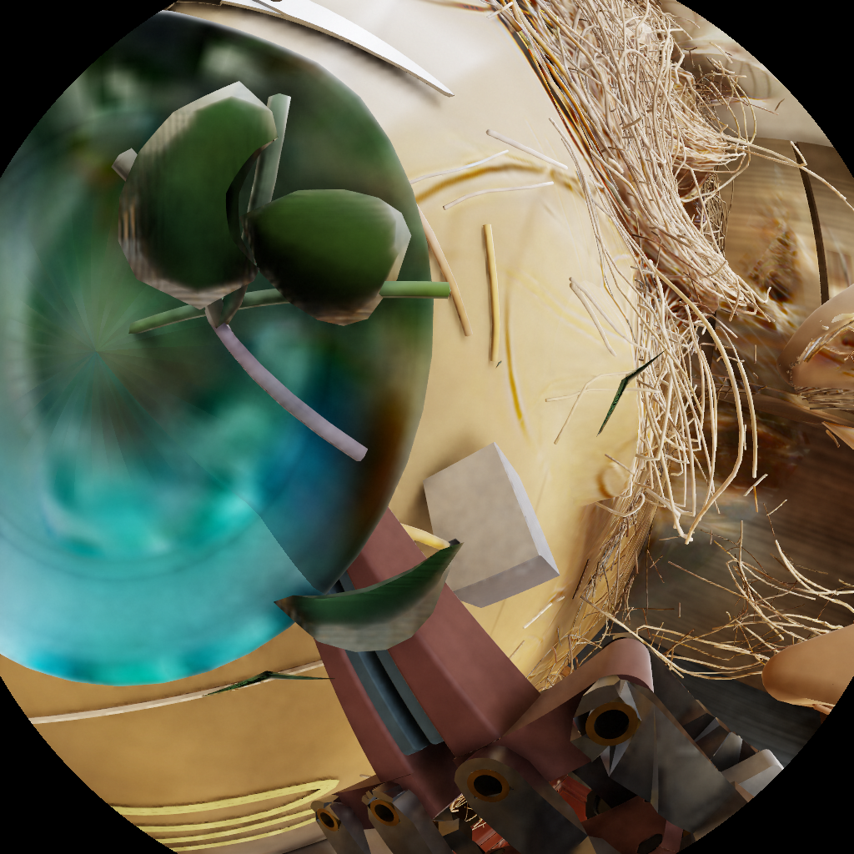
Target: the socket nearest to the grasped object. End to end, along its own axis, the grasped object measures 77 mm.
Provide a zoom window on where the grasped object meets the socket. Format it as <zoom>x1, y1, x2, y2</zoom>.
<zoom>390, 490, 490, 590</zoom>
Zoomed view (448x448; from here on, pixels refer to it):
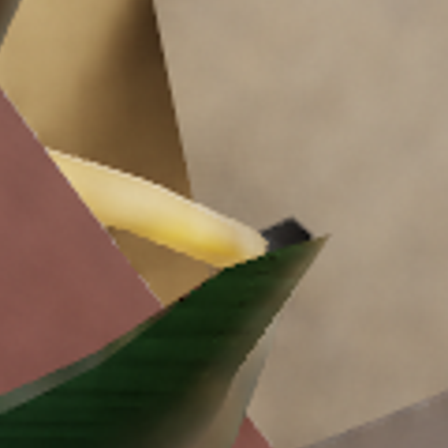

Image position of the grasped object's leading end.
(248, 252)

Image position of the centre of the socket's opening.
(282, 251)

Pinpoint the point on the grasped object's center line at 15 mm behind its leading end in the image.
(124, 202)

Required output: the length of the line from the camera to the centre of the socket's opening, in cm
12.1 cm

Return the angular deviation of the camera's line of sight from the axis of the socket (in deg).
34.3 degrees

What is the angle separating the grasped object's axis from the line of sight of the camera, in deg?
39.5 degrees

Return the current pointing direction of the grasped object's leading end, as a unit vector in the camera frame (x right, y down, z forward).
[0.63, 0.48, 0.61]

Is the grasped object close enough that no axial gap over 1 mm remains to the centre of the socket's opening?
Yes

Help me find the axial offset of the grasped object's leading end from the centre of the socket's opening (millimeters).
0.4 mm

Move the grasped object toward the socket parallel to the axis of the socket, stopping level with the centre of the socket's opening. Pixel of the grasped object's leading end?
(250, 254)

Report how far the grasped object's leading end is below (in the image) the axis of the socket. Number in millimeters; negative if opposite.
1.6

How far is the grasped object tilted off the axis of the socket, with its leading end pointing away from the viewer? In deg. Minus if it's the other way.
-3.6

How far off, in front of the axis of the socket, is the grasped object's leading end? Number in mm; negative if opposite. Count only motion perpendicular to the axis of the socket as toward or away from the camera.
-2.4

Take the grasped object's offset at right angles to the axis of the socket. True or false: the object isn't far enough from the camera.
False

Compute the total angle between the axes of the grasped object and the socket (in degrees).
7.9 degrees
